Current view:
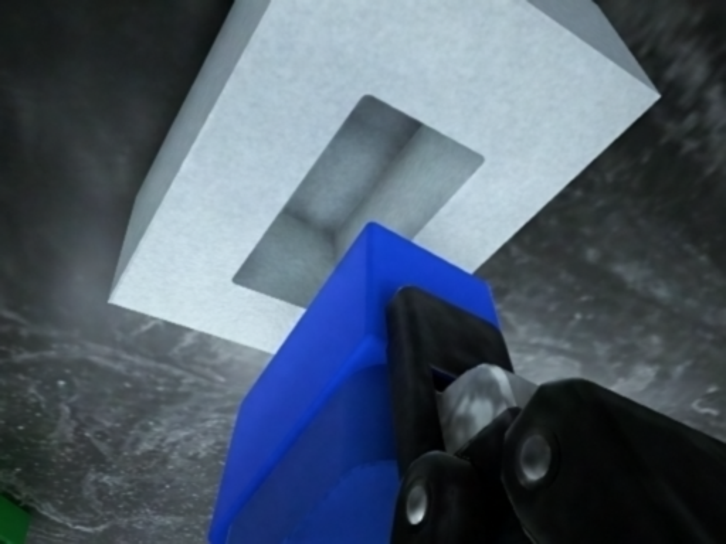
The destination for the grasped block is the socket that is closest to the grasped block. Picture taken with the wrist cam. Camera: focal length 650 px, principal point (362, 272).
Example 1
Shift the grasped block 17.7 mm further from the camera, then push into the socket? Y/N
No. That move goes the wrong way. Tilt the grasped block's back end 4° to the right and 14° further from the camera, pivoting on its leading end. Move the grasped block 17.7 mm nearer to the camera. Then push it straight in.
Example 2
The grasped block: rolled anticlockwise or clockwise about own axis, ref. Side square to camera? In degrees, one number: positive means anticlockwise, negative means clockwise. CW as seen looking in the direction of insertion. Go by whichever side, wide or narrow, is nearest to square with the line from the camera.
-29
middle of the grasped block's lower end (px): (355, 350)
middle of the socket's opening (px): (348, 224)
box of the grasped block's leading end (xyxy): [237, 218, 492, 453]
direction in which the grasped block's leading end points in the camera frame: [0.01, -0.54, 0.84]
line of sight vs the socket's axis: 42°
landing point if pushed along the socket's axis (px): (350, 275)
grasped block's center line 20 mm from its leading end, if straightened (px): (361, 426)
